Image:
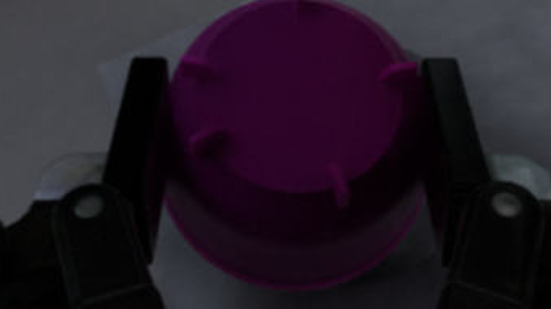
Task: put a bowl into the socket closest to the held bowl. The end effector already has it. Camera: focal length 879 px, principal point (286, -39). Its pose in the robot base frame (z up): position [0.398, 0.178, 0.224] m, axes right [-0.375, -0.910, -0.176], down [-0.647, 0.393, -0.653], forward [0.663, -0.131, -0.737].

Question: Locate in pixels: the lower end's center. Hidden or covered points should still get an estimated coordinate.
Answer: (293, 149)

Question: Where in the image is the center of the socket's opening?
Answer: (343, 150)

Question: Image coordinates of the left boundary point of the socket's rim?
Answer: (213, 190)

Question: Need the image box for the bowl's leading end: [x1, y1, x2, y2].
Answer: [156, 29, 428, 291]

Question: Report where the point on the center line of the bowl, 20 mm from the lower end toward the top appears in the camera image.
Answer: (296, 114)

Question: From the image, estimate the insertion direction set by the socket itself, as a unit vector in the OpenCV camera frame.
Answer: [0.18, 0.65, 0.74]

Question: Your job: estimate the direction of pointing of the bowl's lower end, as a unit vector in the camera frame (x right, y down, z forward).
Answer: [-0.03, 0.54, 0.84]

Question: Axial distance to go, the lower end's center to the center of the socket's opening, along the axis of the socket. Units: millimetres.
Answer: 13.6 mm

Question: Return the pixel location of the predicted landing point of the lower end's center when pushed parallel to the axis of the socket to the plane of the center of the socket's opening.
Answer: (303, 178)

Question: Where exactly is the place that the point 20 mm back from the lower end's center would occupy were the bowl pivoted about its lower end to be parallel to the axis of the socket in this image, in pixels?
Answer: (276, 100)

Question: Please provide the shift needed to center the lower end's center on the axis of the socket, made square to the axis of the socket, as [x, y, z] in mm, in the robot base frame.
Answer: [2.2, -11.3, 0.0]

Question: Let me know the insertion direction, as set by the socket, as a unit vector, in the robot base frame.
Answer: [0.00, 0.00, -1.00]

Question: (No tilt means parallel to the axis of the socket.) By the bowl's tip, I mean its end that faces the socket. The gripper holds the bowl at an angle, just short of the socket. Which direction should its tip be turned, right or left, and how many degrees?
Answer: Right, 9 degrees

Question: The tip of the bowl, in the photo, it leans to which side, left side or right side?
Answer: left

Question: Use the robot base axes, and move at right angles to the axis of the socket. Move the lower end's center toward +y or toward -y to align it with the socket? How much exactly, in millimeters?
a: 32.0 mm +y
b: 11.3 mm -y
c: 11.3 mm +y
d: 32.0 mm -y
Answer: b

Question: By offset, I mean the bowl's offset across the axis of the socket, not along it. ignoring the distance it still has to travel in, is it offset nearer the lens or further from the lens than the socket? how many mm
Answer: nearer the lens, 3.9 mm

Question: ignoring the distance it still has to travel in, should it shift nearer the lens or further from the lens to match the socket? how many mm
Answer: further from the lens, 3.9 mm

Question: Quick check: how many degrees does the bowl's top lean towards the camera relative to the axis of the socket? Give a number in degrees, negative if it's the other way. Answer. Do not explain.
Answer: +12

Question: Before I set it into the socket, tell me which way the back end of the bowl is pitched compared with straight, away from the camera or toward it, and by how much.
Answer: Toward the camera by 12°

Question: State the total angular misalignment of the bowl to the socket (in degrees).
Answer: 15
